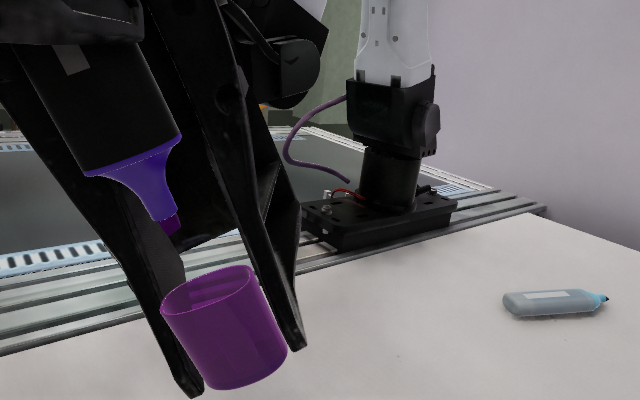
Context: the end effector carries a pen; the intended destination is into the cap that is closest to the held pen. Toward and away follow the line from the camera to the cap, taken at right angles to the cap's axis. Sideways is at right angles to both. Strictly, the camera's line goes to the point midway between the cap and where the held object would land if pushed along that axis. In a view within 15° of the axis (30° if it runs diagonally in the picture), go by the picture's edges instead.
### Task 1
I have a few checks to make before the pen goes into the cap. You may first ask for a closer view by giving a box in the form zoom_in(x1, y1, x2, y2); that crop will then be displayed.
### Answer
zoom_in(100, 140, 320, 360)
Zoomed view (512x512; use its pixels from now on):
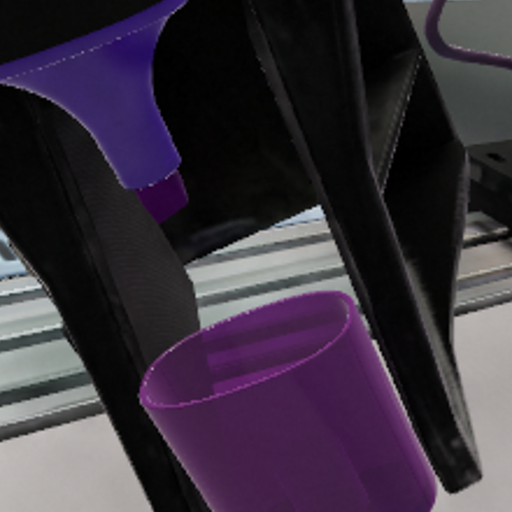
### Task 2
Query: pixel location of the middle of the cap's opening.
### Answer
[246, 346]
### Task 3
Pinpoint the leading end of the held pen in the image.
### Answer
[174, 217]
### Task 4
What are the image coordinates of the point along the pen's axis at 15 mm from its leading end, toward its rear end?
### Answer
[121, 116]
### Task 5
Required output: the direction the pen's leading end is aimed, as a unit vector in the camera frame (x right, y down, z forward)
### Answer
[0.30, 0.85, 0.43]
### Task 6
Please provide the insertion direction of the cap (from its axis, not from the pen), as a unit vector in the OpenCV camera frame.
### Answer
[0.31, 0.84, 0.44]
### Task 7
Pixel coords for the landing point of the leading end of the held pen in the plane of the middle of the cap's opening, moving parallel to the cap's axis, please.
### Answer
[211, 284]
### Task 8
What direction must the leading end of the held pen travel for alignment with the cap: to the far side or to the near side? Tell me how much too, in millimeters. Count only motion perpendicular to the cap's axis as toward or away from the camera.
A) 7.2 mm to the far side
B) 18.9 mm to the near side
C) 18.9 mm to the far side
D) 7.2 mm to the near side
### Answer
B
